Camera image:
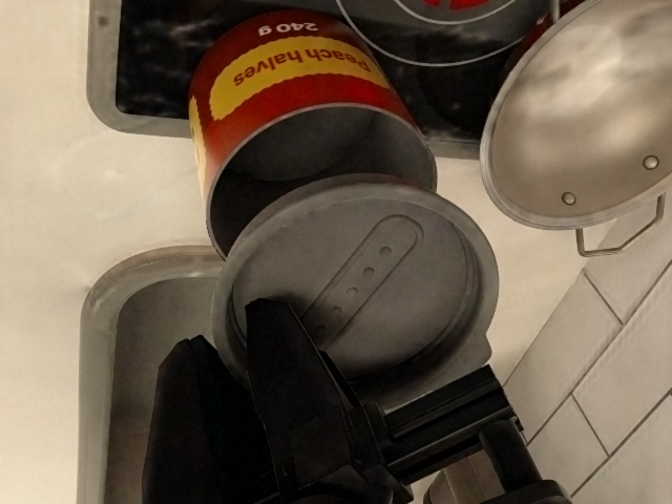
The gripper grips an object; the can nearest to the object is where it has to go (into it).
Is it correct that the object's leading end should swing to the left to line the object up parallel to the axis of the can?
yes

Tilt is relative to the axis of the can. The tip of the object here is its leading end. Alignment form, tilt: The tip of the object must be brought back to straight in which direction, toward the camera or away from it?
The tip must be brought back 11.4° toward the camera.

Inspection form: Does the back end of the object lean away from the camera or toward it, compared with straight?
The back end leans 11.4° toward the camera.

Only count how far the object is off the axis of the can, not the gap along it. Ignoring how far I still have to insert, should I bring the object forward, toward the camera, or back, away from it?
I should bring it back.

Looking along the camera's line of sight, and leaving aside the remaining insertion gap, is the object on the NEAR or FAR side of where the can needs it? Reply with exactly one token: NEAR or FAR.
NEAR
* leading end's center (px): (350, 288)
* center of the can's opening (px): (325, 206)
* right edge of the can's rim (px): (432, 166)
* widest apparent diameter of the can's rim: 229 px
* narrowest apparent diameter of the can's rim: 170 px
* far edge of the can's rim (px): (351, 277)
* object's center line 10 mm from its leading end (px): (359, 314)
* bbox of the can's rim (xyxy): [209, 106, 432, 286]
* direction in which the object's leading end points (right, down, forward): [-0.17, -0.55, 0.82]
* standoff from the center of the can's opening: 33.8 mm
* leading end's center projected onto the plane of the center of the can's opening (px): (318, 199)
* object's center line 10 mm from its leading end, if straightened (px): (362, 319)
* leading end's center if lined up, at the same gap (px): (358, 294)
